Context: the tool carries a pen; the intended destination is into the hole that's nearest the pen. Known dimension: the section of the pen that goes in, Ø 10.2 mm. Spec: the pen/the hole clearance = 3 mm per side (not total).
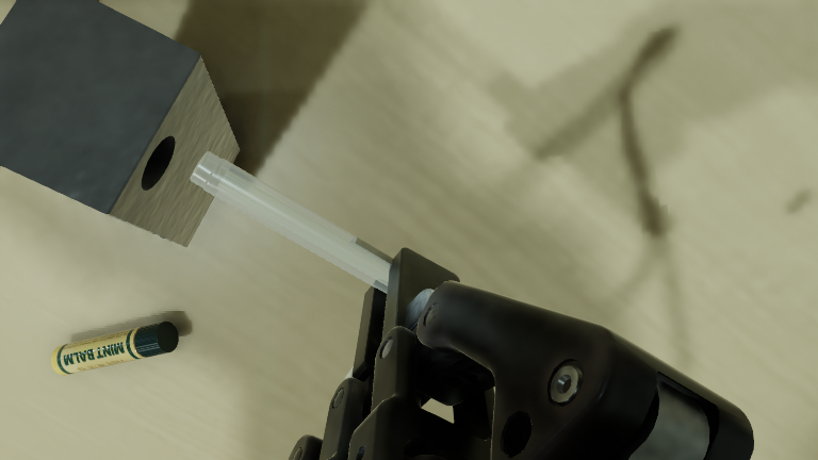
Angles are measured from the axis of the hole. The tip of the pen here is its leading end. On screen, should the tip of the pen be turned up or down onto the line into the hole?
down
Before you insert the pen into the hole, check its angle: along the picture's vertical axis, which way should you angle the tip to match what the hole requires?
Down
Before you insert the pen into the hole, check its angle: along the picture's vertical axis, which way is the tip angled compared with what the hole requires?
Up
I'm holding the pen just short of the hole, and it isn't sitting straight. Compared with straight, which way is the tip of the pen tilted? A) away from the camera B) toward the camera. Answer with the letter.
B
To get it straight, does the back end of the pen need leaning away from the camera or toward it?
Toward the camera
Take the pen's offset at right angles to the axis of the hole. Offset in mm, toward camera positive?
-3 mm
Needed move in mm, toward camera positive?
3 mm
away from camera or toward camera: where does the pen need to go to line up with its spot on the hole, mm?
toward camera, 3 mm
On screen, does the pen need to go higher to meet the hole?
No
